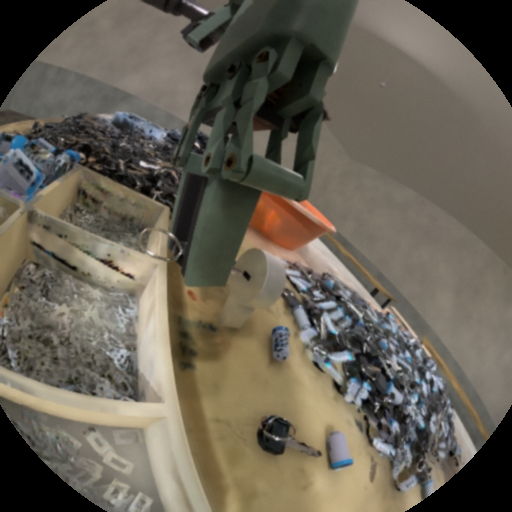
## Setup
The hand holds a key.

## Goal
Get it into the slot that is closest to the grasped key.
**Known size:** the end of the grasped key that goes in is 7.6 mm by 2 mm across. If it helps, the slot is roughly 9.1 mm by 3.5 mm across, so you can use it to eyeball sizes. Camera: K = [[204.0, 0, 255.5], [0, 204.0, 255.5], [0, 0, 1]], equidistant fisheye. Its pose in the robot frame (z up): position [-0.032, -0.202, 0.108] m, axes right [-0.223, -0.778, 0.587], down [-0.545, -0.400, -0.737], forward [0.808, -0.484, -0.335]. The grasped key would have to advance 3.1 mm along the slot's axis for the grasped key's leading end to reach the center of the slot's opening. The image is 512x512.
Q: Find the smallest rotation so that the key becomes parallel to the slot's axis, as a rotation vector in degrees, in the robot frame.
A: [-4, -1, -10]
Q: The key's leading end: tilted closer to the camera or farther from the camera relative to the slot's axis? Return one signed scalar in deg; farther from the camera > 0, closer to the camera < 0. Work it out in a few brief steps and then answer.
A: If it were straight, the key would be seen about 56° from end-on
It's seen about 45° from end-on
Its rear end leans 56 - 45 = 11° closer to the camera, so its leading end points farther from the camera
So: 11
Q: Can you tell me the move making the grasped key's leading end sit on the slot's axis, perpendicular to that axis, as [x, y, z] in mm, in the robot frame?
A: [-1.5, -0.2, 0.4]
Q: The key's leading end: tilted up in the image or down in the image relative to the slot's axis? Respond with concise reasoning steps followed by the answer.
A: Leading end at (242, 273)
50 mm back along its center line: (182, 254)
If it were straight, that would be at (177, 250)
The difference has a component of 2.6 px down in the image
At about 1.73 px/mm, that's 2.6 / 1.73 = 1.5 mm
Its rear end leans asin(1.5 / 50) = 2° that way, so its leading end points up in the image
So: Up
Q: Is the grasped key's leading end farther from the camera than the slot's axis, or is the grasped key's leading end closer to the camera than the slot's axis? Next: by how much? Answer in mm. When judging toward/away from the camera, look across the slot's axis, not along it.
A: 1.5 mm farther
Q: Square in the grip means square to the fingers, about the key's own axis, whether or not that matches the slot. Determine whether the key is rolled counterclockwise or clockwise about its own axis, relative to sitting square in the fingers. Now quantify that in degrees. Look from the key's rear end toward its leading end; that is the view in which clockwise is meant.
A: Unclear from this view: probably between 36 deg clockwise and 2 deg counterclockwise. A closer look or another angle would help.
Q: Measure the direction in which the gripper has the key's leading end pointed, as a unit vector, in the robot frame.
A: [0.31, -0.95, -0.07]
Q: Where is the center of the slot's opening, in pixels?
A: (246, 275)
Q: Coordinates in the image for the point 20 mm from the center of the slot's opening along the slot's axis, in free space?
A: (223, 267)
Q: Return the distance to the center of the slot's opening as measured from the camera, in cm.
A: 14.7 cm
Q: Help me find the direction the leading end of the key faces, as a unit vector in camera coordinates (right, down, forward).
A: [0.63, 0.27, 0.73]
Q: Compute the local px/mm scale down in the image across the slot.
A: 1.4
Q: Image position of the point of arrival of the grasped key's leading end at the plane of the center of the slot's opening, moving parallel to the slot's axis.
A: (245, 274)
